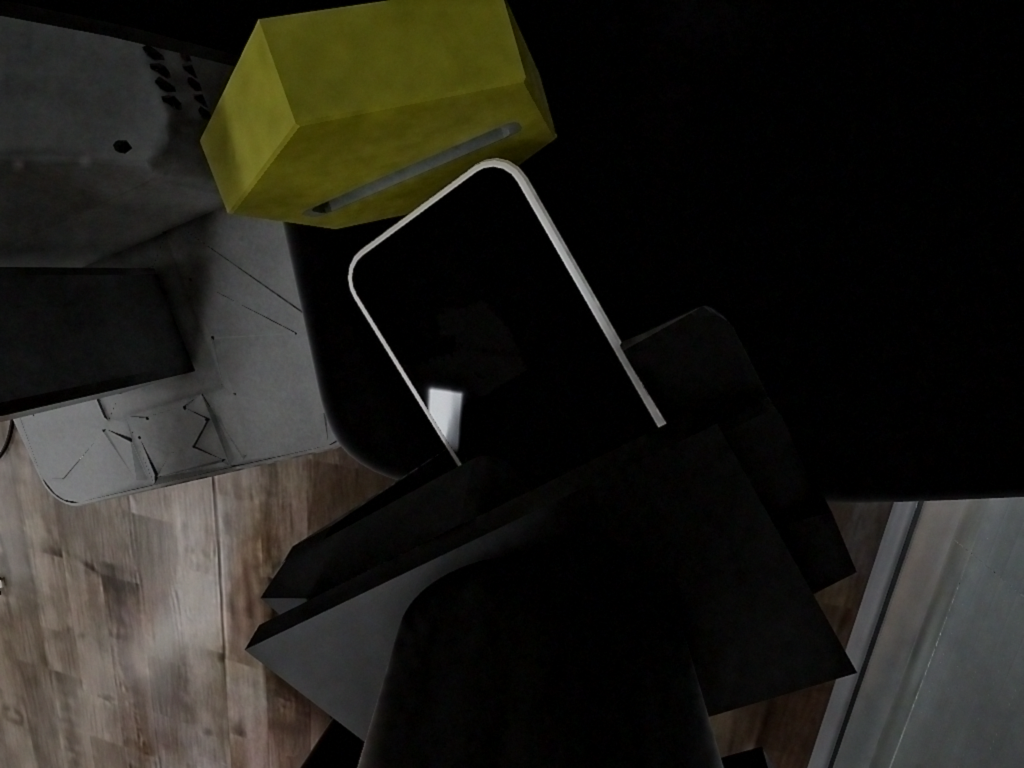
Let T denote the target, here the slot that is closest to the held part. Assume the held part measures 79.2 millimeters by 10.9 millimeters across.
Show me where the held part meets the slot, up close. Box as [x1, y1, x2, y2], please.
[210, 70, 710, 570]
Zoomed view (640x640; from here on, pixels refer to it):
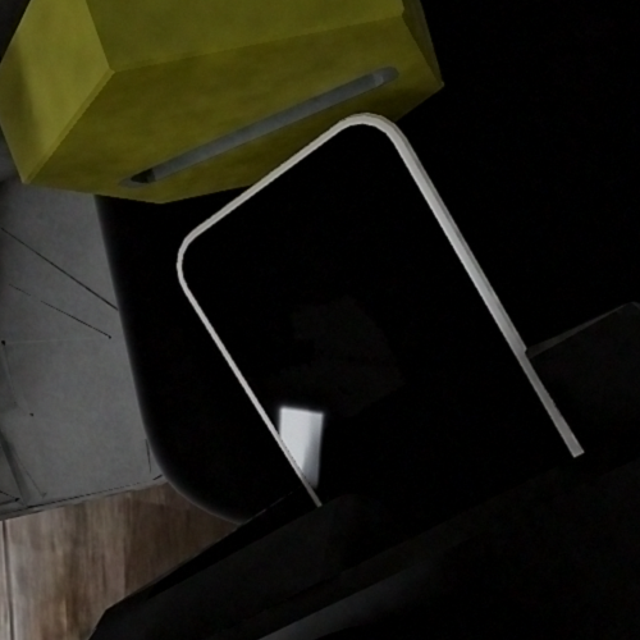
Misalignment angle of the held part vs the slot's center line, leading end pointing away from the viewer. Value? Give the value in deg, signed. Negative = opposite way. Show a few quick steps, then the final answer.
If it were straight, the held part would be seen about 77° from end-on
It's seen about 73° from end-on
Its back end leans 77 - 73 = 4° toward the viewer, so its leading end points away from the viewer
Final answer: 4
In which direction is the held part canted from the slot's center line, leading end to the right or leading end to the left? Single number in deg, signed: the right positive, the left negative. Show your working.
Leading end at (266, 179)
50 mm back along its center line: (356, 329)
If it were straight, that would be at (320, 345)
The difference has a component of 38.0 px to the right
At about 3.38 px/mm, that's 38.0 / 3.38 = 11.2 mm
Its back end leans asin(11.2 / 50) = 13° that way, so its leading end points to the left
Final answer: -13
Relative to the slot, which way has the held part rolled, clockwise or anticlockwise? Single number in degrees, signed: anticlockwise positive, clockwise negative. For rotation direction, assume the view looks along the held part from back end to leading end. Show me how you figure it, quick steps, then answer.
Across its leading end, its midline runs from (183, 240) to (358, 110)
Matched to the slot, that would run from (184, 240) to (358, 110)
So it's rolled about 1° clockwise
Final answer: -1
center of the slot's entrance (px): (251, 132)
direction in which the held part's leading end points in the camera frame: [-0.51, -0.86, -0.08]
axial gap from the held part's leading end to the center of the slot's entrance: 13.0 mm
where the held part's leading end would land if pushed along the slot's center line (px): (251, 133)
